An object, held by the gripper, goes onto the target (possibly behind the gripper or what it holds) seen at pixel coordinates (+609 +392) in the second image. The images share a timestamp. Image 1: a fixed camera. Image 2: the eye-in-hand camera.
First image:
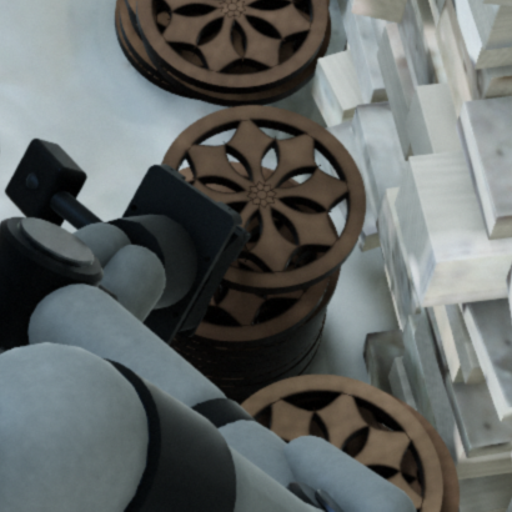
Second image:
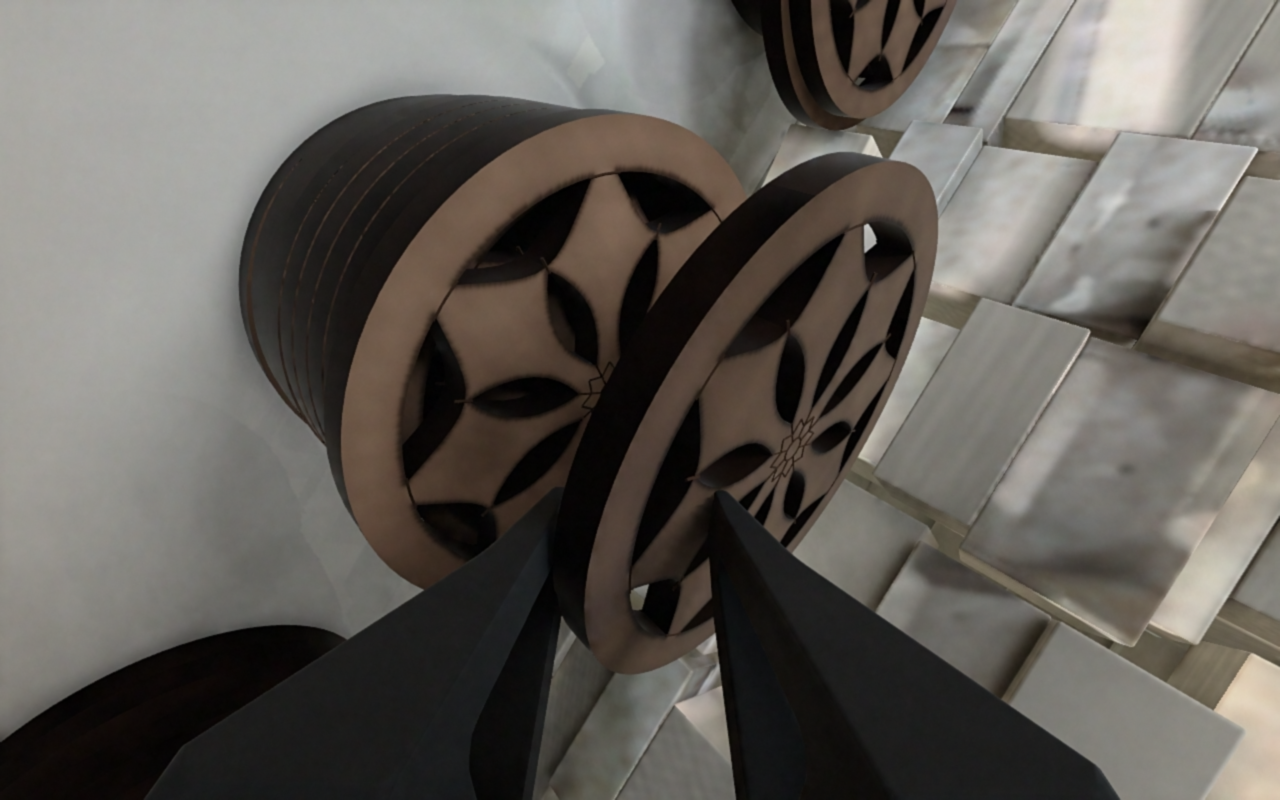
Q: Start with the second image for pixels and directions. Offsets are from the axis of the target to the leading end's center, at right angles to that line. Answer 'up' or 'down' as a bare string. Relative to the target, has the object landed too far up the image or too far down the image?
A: up

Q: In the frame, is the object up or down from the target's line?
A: It's up from the line in the frame.

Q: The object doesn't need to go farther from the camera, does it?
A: No, it doesn't.
